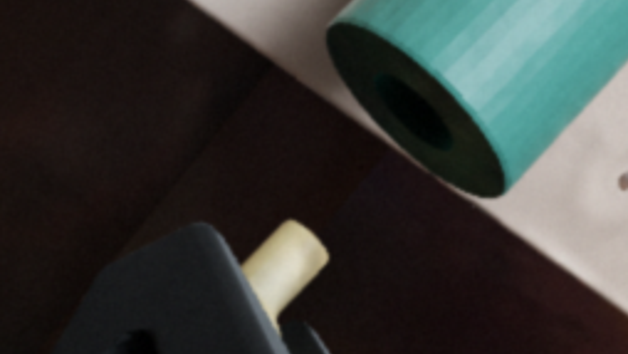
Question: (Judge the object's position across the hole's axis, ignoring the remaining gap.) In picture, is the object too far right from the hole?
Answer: Yes
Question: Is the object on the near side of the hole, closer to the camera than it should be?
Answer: No
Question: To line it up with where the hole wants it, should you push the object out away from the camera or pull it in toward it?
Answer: Pull in
